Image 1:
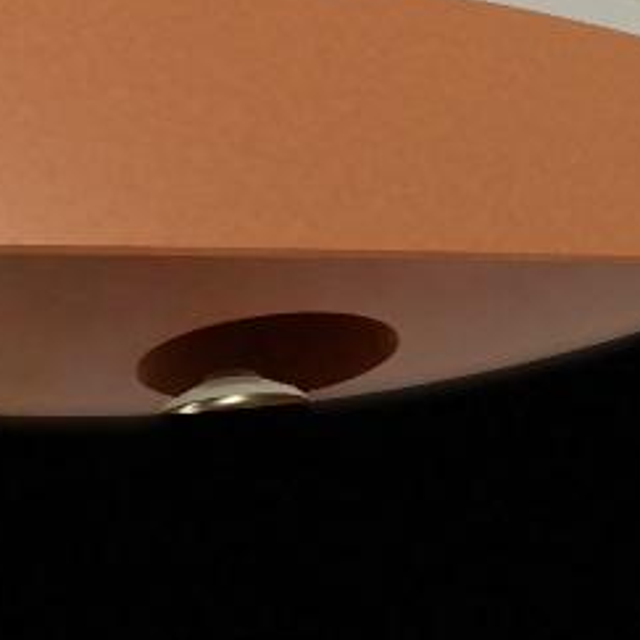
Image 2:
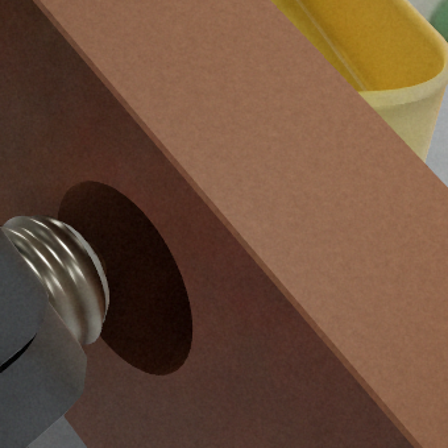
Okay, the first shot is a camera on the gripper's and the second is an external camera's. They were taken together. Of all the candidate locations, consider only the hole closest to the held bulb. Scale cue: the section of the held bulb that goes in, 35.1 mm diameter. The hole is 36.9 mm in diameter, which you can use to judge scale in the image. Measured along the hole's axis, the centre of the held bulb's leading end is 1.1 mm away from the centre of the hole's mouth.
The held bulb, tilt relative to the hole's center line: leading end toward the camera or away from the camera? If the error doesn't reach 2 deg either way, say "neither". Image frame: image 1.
toward
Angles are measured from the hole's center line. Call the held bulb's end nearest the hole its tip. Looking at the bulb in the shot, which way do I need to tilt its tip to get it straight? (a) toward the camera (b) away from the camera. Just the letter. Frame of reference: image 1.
b
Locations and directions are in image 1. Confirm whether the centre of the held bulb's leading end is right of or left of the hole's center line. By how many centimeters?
left, 0.54 cm
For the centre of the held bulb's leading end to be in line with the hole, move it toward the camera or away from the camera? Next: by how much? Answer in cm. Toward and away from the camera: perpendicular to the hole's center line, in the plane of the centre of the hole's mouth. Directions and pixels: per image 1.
away, 0.18 cm
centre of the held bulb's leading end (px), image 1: (229, 371)
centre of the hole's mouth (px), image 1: (268, 363)
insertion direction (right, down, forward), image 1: [-0.11, -0.90, 0.43]
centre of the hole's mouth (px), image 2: (121, 280)
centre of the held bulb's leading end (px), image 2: (96, 258)
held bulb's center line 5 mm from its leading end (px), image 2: (71, 271)
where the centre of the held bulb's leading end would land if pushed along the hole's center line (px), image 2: (102, 255)
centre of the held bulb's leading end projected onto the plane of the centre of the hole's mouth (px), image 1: (228, 364)
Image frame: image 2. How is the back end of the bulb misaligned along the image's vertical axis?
Tilted down
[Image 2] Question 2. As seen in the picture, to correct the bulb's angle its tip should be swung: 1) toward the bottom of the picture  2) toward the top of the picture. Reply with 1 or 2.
1
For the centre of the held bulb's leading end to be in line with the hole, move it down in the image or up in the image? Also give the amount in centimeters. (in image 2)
down, 0.53 cm
